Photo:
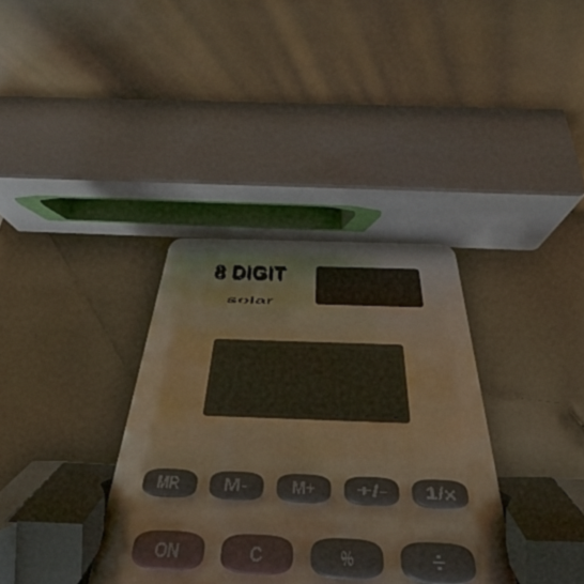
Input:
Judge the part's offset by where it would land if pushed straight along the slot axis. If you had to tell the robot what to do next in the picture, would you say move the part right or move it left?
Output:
I'd say move it left.
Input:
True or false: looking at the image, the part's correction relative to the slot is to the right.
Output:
False
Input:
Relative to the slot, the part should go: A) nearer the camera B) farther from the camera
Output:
A
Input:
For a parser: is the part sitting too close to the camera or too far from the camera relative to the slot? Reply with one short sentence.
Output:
It is too far from the camera.
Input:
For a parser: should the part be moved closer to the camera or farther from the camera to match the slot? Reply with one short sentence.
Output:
It should be moved closer to the camera.
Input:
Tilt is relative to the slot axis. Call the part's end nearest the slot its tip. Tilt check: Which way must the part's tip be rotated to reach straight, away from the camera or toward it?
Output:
The tip must be rotated 8° toward the camera.
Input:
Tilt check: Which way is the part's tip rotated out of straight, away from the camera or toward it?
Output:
The tip is rotated 8° away from the camera.
